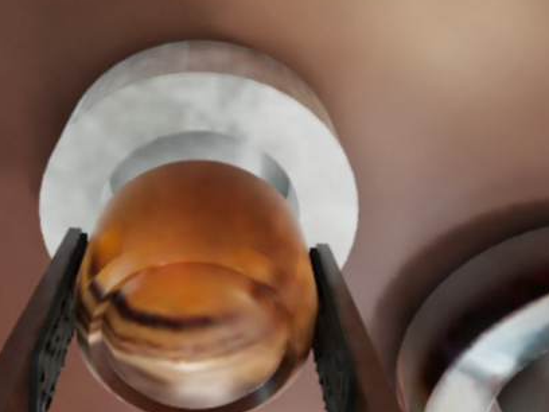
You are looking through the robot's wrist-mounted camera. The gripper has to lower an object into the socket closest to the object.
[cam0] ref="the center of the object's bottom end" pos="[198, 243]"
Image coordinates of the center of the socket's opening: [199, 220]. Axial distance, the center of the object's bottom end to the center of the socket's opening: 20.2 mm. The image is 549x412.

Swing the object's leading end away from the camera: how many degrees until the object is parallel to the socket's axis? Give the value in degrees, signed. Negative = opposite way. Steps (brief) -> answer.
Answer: Leading end at [198, 243]
30 mm back along its center line: [195, 318]
If it were straight, that would be at [197, 317]
The difference has a component of 0.9 px away from the camera
At about 2.91 px/mm, that's 0.9 / 2.91 = 0.3 mm
Its rear end leans asin(0.3 / 30) = 1° that way, so its leading end points towards the camera
Final answer: 1
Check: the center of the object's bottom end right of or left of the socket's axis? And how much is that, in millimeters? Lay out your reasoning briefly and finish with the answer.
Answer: Leading end at [198, 243], socket at [199, 220]
Gap along the axis ≈ 20.2 mm
Pushed straight in, it lands at [199, 205]
Its miss has a component of 0.4 px right
Scale that way ≈ 2.79 px/mm
Offset = 0.4 / 2.79 = 0.1 mm
Final answer: 0.1 mm right
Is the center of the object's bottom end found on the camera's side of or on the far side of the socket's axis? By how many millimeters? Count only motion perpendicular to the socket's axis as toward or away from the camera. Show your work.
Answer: Leading end at [198, 243], socket at [199, 220]
Gap along the axis ≈ 20.2 mm
Pushed straight in, it lands at [199, 205]
Its miss has a component of 14.9 px towards the camera
Scale that way ≈ 2.37 px/mm
Offset = 14.9 / 2.37 = 6.3 mm
Final answer: 6.3 mm to the camera's side
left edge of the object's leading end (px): [100, 240]
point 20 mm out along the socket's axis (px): [198, 259]
